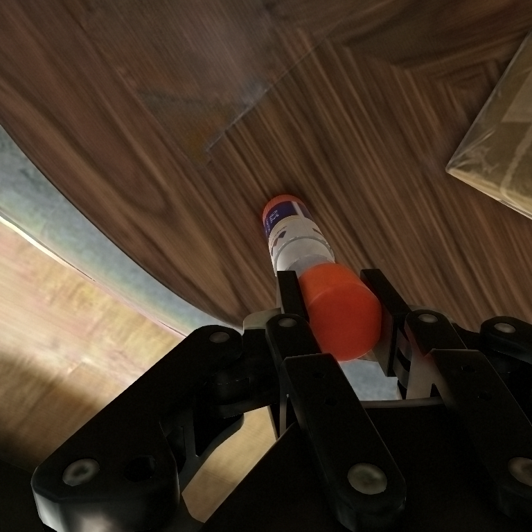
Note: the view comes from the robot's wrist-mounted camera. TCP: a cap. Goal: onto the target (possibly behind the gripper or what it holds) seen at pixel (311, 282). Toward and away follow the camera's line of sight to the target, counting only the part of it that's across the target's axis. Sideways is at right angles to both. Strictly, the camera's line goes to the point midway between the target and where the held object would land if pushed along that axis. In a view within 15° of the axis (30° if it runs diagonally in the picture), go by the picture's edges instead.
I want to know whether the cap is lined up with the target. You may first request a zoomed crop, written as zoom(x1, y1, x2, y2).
zoom(240, 200, 400, 360)
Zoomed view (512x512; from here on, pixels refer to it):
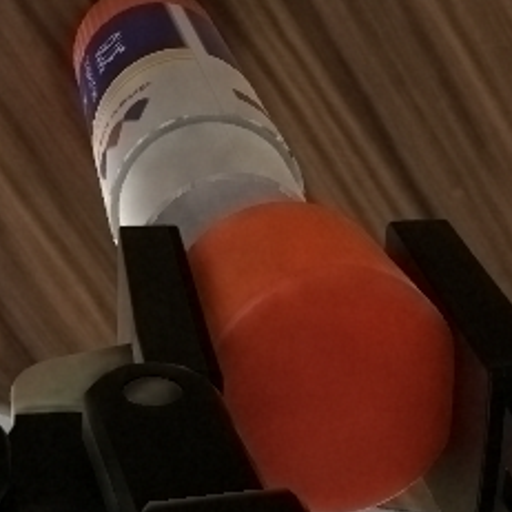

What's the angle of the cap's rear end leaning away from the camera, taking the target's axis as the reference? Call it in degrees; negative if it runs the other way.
-6

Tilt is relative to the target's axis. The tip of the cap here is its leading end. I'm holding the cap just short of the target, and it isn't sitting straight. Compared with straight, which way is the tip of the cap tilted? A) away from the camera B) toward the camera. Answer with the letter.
A

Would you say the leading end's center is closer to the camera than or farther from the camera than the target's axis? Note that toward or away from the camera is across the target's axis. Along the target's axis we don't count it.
farther

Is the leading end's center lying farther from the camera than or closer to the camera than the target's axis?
farther
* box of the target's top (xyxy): [133, 172, 325, 349]
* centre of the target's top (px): (229, 263)
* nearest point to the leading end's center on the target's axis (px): (249, 312)
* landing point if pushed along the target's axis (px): (258, 264)
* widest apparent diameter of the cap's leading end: 236 px
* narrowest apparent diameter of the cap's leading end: 218 px
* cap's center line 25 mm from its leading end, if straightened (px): (328, 422)

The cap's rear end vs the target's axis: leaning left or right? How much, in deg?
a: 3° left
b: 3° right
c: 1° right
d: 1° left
b

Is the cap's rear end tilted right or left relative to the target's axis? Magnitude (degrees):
right, 3°
